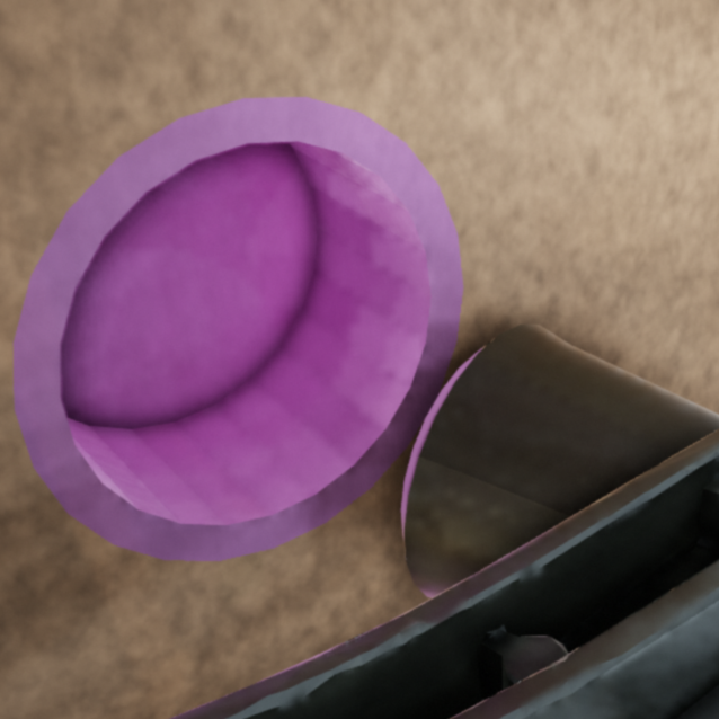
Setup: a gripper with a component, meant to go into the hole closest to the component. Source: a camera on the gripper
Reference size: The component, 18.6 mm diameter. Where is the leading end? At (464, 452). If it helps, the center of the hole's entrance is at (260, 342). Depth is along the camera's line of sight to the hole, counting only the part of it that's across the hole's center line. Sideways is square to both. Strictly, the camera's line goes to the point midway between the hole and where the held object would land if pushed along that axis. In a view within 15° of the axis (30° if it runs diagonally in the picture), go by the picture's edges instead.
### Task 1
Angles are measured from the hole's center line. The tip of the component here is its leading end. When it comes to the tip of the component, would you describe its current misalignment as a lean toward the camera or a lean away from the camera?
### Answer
Toward
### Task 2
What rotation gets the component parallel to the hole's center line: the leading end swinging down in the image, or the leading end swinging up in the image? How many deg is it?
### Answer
Up, 12.8°
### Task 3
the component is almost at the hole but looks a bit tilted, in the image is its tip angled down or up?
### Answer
its tip is angled down.
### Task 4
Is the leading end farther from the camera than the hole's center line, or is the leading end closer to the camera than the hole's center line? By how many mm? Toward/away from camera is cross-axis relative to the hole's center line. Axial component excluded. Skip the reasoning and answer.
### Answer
Farther, 15.1 mm
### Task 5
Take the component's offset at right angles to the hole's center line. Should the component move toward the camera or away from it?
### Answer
toward
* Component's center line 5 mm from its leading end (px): (529, 479)
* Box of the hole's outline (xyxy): [60, 141, 431, 525]
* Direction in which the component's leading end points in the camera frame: [-0.84, -0.32, 0.44]
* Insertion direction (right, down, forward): [-0.59, -0.40, 0.70]
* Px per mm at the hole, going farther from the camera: 14.0
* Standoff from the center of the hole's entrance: 3.9 mm
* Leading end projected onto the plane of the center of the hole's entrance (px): (430, 427)
